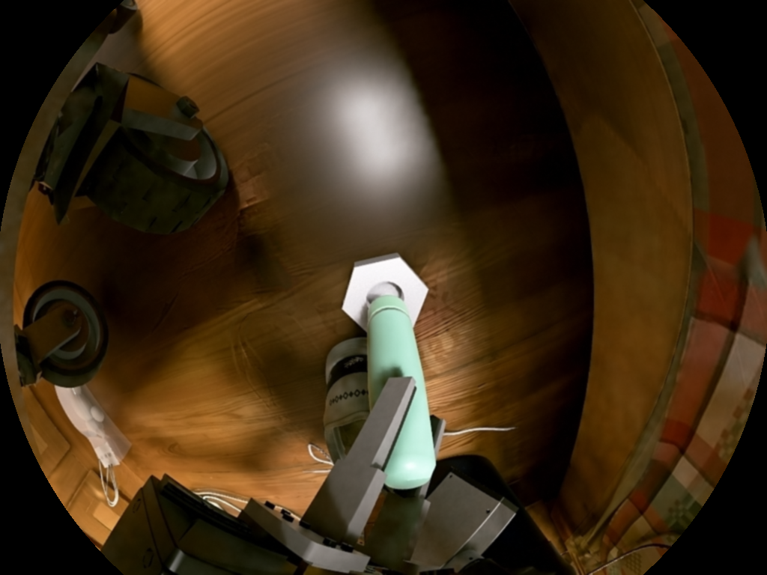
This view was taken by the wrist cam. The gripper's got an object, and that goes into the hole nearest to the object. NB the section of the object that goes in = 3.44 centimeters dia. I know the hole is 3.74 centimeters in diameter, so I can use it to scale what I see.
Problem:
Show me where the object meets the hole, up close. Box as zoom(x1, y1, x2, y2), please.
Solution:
zoom(310, 280, 450, 420)
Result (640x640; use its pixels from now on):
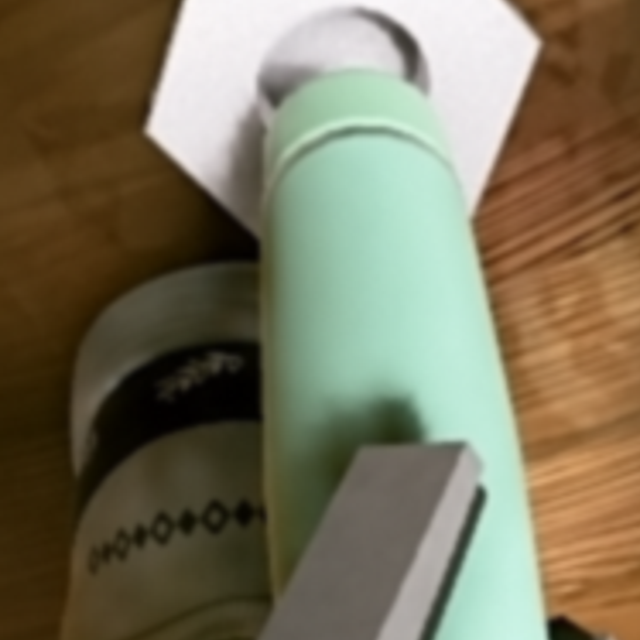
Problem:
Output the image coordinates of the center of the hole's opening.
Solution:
(343, 89)
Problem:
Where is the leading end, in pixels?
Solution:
(354, 146)
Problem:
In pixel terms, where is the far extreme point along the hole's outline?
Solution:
(360, 166)
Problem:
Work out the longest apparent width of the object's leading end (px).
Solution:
177 px
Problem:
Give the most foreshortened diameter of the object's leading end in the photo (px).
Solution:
155 px
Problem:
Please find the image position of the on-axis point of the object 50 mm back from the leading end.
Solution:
(372, 294)
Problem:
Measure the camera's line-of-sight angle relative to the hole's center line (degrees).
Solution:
22 degrees
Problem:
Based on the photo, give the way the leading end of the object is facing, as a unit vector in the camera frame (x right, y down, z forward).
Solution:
[-0.04, -0.38, 0.92]
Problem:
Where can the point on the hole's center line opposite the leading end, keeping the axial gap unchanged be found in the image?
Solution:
(356, 147)
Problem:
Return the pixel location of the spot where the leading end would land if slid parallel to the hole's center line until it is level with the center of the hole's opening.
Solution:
(342, 88)
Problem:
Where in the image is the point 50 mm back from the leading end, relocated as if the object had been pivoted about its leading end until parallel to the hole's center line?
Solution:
(383, 278)
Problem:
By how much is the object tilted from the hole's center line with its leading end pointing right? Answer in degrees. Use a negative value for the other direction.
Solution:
3
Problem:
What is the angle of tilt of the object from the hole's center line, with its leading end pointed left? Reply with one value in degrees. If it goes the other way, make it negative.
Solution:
-3
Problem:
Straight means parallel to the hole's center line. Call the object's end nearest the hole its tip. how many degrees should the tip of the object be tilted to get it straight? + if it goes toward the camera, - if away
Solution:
-3°
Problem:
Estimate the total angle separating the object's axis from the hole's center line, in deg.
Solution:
4 degrees
